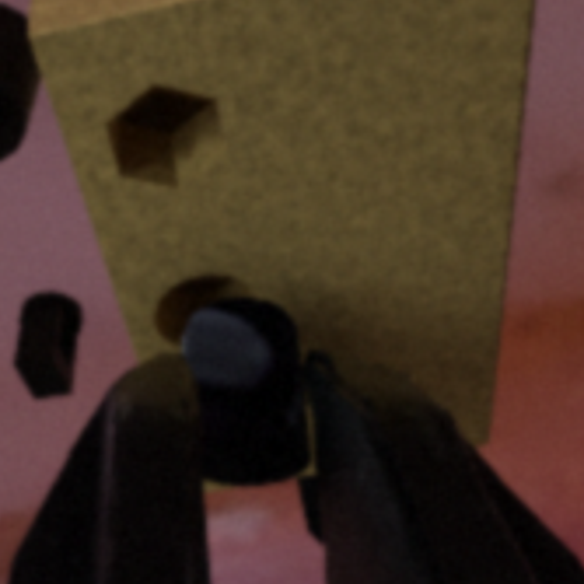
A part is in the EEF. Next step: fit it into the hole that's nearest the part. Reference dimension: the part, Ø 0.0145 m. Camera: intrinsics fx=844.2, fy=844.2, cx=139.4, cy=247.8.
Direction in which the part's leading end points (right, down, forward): [0.03, -0.78, 0.63]
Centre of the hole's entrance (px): [208, 314]
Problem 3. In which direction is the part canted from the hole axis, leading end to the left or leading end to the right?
Right
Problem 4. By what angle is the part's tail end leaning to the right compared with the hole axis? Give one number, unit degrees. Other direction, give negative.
-6
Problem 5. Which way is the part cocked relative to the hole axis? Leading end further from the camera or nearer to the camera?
Nearer
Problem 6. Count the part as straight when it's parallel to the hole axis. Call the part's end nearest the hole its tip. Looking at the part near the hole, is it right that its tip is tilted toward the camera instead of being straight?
Yes
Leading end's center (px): [239, 317]
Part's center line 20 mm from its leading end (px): [247, 460]
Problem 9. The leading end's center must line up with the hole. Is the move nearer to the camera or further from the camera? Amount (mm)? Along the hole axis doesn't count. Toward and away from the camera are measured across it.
Further, 5.1 mm
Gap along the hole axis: 6.4 mm
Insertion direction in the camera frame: [-0.06, -0.66, 0.75]
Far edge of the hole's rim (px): [215, 350]
